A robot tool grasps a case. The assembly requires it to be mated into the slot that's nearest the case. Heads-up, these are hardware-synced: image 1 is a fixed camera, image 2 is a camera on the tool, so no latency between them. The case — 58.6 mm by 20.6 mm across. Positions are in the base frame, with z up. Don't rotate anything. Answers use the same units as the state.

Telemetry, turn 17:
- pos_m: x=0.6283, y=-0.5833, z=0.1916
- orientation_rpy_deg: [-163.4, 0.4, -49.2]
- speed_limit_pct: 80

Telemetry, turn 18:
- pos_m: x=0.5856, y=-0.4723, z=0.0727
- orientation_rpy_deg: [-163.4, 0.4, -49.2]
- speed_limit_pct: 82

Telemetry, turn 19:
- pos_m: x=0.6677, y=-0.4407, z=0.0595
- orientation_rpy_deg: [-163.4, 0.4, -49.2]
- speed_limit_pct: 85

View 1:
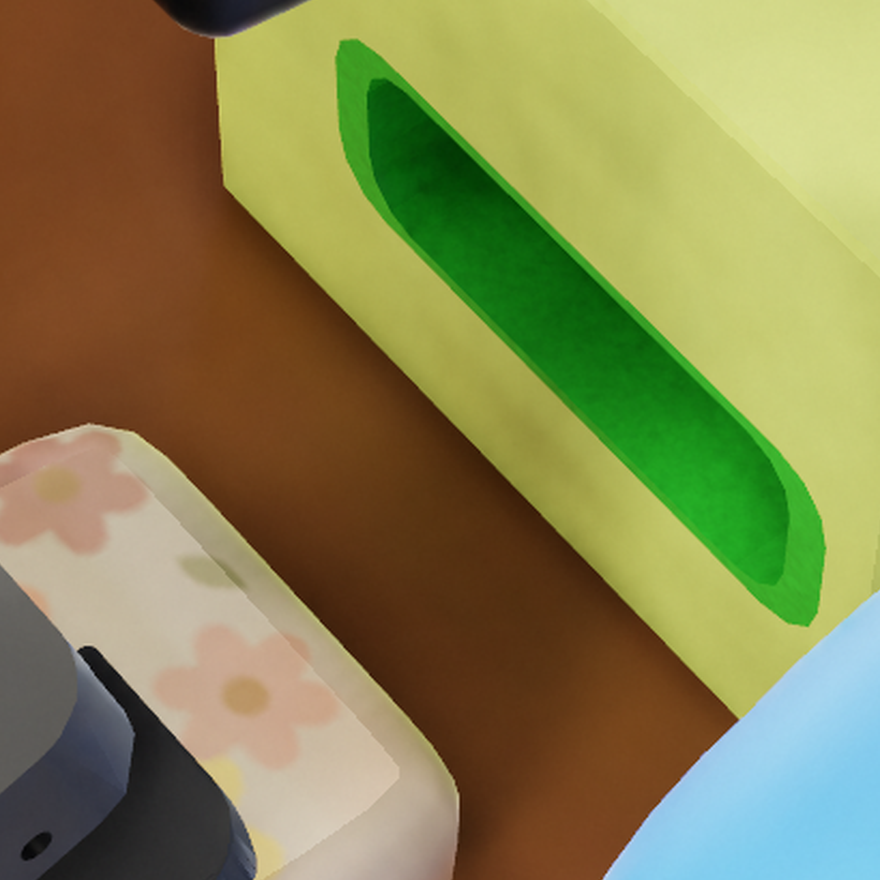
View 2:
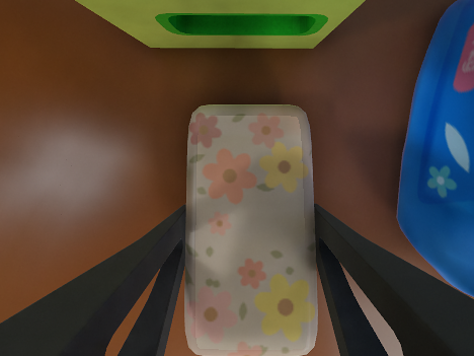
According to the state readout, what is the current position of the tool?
x=0.6677, y=-0.4407, z=0.0595
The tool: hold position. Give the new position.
x=0.6677, y=-0.4407, z=0.0595
